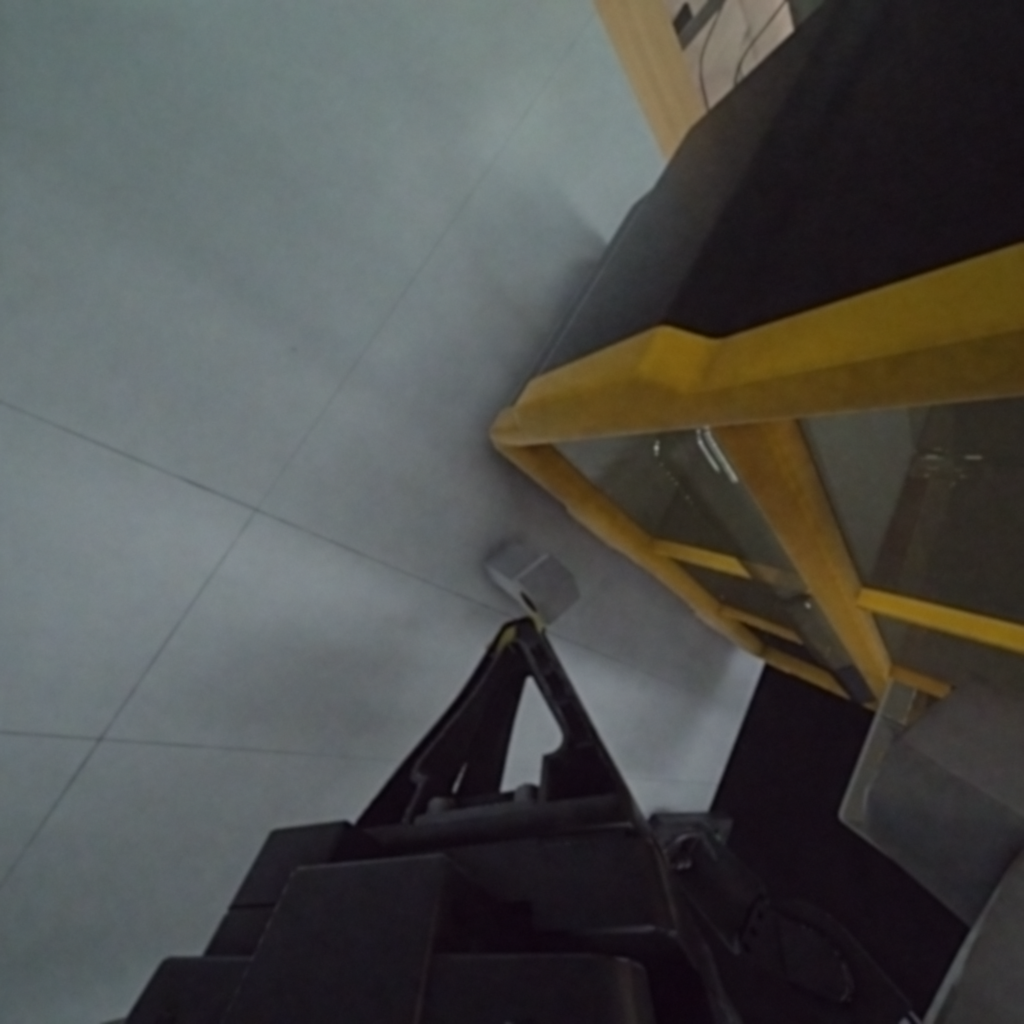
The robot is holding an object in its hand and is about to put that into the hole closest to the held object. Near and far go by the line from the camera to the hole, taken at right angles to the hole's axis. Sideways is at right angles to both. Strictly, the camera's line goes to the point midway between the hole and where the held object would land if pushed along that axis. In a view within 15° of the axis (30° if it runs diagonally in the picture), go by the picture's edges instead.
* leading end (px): [538, 619]
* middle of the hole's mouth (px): [528, 602]
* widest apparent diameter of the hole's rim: 28 px
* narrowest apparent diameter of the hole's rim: 7 px
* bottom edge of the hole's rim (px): [536, 613]
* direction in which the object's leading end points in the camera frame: [0.77, -0.54, 0.34]
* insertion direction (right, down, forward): [0.77, -0.52, 0.37]
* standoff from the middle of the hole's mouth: 2 mm
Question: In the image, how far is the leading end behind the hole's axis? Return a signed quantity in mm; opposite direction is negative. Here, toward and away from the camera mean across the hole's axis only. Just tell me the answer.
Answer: -4
